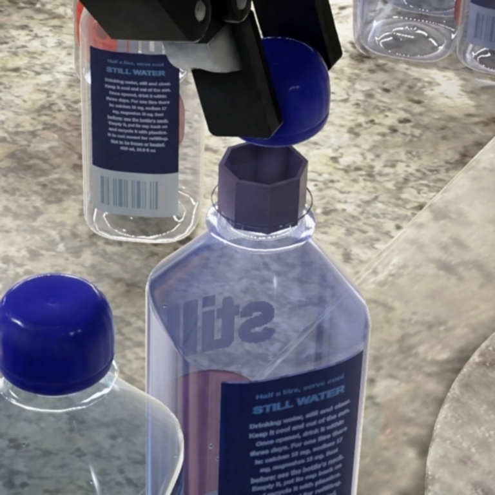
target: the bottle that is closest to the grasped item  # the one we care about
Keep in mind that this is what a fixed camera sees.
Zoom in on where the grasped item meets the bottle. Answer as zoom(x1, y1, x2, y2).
zoom(160, 40, 400, 280)
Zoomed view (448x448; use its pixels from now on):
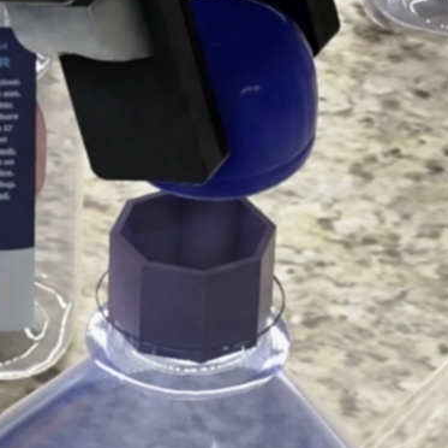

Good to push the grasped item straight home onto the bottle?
Not yet. Swing the grasped item's upper end 3° to the right and 5° further from the camera, pivoting on its bottom. Shift the grasped item 3.1 mm to the left and 6.6 mm nearer to the camera. Then guide it straight on.
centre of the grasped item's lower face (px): (216, 144)
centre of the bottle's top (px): (193, 229)
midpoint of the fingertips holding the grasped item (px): (222, 107)
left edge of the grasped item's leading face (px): (118, 144)
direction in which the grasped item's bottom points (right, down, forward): [0.02, 0.76, 0.65]
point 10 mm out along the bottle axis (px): (195, 175)
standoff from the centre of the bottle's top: 11.8 mm
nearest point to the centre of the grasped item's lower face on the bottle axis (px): (195, 165)
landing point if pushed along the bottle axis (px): (213, 207)
